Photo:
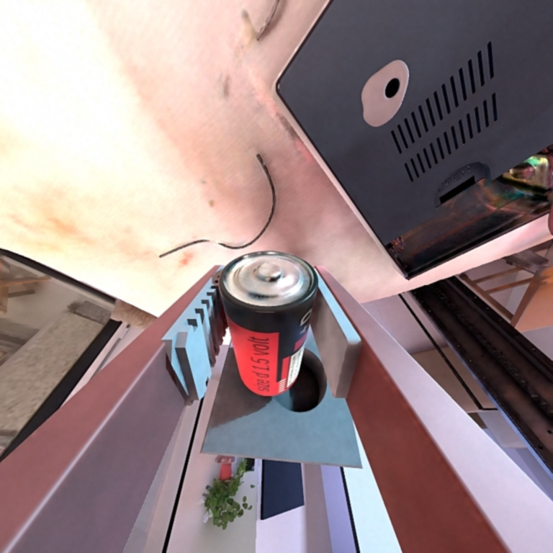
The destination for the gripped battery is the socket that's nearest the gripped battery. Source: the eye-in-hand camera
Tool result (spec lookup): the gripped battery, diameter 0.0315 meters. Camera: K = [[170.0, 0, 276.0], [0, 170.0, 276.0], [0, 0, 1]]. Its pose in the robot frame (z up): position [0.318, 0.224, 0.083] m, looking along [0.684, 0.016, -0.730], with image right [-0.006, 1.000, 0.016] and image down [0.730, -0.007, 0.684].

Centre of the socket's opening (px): (297, 374)
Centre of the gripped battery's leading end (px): (269, 361)
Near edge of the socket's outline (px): (295, 411)
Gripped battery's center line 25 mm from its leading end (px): (269, 333)
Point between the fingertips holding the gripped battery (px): (269, 287)
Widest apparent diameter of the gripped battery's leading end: 62 px
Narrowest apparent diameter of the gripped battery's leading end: 60 px
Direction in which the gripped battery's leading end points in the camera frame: [-0.02, 0.80, 0.60]
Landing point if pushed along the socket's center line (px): (269, 368)
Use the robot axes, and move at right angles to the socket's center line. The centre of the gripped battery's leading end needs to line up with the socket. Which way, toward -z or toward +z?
+z
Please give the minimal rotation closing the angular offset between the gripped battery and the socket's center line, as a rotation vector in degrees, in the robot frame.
[0, 6, 1]
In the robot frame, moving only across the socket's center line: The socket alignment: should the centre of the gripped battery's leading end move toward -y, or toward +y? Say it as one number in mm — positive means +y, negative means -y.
15
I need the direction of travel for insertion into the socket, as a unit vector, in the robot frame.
[1.00, 0.00, 0.00]
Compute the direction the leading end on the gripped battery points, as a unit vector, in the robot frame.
[0.99, -0.02, 0.10]
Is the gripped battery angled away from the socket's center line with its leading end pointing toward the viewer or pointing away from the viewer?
Toward
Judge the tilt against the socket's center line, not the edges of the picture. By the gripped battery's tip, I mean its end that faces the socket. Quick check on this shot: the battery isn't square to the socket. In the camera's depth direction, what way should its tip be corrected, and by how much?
Away from the camera, 6.0°
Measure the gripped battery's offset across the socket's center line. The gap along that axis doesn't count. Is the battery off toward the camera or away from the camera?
away from the camera
